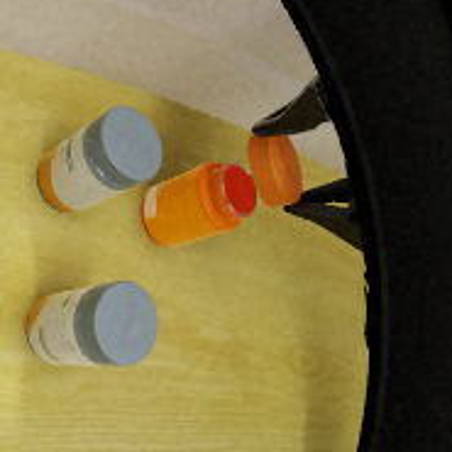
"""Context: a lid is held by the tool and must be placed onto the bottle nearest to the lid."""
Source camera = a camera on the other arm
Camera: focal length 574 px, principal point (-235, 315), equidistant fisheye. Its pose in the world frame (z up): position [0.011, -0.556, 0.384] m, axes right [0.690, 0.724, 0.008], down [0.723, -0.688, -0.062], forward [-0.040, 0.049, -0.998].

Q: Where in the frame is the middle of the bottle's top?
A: (240, 189)
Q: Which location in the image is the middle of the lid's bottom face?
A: (265, 170)
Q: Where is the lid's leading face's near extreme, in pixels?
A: (251, 175)
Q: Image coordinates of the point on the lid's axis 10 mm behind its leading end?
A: (277, 166)
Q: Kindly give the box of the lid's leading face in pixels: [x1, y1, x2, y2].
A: [247, 132, 281, 207]
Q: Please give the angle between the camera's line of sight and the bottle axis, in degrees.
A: 50
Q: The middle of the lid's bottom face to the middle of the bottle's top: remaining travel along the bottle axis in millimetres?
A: 32 mm
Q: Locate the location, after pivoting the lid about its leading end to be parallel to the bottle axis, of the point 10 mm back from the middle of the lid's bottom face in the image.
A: (275, 166)
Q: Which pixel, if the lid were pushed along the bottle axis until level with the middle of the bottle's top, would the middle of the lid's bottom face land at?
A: (234, 181)
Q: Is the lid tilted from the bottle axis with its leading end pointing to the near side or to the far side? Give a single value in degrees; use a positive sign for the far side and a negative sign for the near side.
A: -11
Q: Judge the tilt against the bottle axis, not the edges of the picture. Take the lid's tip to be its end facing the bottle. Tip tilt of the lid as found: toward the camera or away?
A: As found, the tip is tilted 11° toward the camera.
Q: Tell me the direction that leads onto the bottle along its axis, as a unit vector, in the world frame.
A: [0.00, 0.00, -1.00]
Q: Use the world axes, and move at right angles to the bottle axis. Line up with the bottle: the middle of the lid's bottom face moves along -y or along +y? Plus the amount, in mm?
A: Can't tell exactly from this view: probably between 1 mm -y and 10 mm +y. I'd look again from closer, or from another side.
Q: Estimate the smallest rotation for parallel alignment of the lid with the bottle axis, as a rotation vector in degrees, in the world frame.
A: [8, -9, 0]
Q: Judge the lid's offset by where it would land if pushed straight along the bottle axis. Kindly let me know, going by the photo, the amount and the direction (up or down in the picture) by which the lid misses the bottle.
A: Up, 6 mm
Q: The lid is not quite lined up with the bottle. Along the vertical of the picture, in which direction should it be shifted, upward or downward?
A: Downward
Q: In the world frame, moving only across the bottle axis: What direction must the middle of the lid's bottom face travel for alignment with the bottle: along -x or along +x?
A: +x
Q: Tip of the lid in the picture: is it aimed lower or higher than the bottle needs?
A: higher
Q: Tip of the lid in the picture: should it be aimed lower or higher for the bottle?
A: lower
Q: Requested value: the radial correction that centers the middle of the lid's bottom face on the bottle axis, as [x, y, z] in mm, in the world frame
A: [7.2, 0.4, 0.0]
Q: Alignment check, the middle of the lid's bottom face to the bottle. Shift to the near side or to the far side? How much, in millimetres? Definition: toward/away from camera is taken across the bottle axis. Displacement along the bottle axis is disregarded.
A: Unclear from this view: probably between 1 mm to the near side and 12 mm to the far side. I'd look again from closer, or from another side.
